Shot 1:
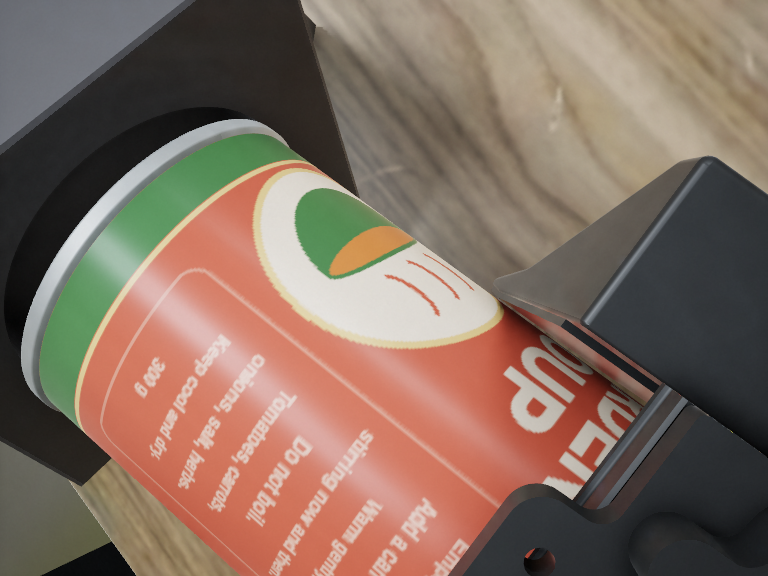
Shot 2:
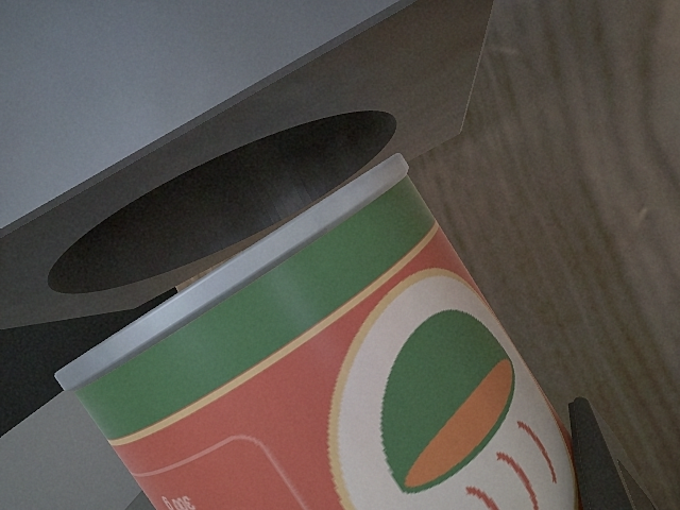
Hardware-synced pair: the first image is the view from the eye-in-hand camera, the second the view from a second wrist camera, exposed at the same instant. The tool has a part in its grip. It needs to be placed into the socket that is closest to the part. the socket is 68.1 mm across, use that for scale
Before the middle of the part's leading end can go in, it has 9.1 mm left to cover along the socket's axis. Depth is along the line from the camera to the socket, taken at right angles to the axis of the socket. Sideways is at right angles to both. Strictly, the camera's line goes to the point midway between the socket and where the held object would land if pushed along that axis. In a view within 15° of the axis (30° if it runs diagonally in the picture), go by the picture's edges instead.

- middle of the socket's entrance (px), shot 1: (162, 255)
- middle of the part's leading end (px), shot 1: (168, 267)
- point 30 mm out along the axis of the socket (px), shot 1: (255, 340)
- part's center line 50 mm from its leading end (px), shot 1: (364, 427)
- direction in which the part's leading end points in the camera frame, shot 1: [-0.77, -0.58, 0.25]
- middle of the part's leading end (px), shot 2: (234, 257)
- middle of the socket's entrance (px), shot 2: (234, 210)
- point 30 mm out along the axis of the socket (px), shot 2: (306, 354)
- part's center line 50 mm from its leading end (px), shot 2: (388, 489)
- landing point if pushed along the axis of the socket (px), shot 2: (211, 211)
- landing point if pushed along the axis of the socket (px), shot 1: (141, 242)
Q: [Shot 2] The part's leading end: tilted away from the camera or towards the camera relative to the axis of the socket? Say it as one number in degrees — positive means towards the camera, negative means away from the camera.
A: 8.3
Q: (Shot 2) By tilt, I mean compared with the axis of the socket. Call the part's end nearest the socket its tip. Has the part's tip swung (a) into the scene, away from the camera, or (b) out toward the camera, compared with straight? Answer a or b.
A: b
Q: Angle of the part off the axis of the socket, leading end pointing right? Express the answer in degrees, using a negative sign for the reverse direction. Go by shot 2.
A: -6.8
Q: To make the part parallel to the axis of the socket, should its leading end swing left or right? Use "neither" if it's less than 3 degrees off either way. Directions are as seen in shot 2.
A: right
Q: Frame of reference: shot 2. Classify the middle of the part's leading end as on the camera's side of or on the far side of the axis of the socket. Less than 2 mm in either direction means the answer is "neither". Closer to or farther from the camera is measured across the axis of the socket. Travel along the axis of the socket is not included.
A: camera's side
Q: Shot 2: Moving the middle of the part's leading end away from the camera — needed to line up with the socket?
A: yes
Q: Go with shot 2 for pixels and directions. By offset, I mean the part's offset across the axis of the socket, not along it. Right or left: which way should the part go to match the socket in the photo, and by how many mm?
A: Right, 3.7 mm
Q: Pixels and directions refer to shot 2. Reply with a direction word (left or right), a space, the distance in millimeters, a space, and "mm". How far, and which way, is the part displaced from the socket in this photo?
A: left 3.7 mm
